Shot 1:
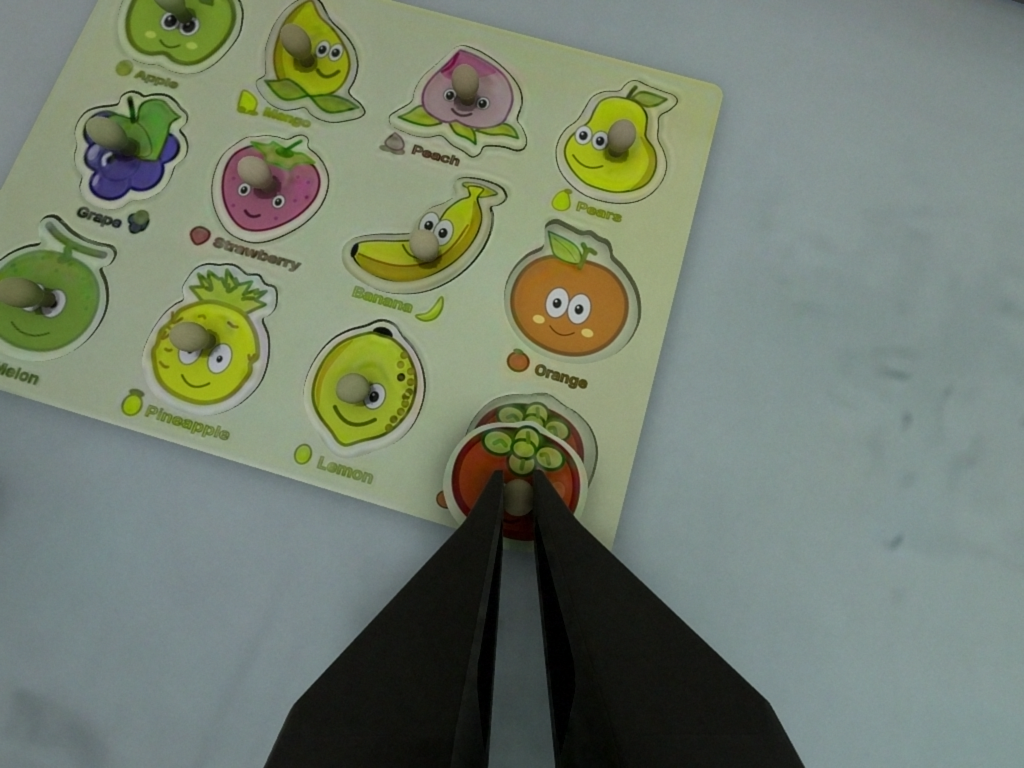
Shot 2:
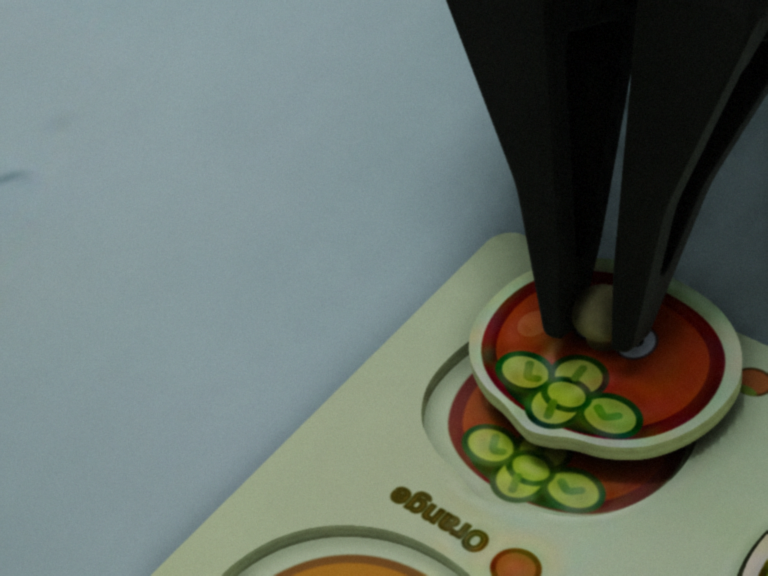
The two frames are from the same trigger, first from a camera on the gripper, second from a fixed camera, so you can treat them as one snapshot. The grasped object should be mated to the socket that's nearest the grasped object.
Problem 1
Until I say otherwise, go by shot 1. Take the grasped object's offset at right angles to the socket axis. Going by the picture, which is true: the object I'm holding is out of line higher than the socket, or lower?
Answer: lower

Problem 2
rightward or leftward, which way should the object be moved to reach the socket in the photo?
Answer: rightward

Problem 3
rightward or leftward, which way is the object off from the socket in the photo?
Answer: leftward

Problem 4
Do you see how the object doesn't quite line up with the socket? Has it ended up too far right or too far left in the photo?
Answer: It's ended up too far left.
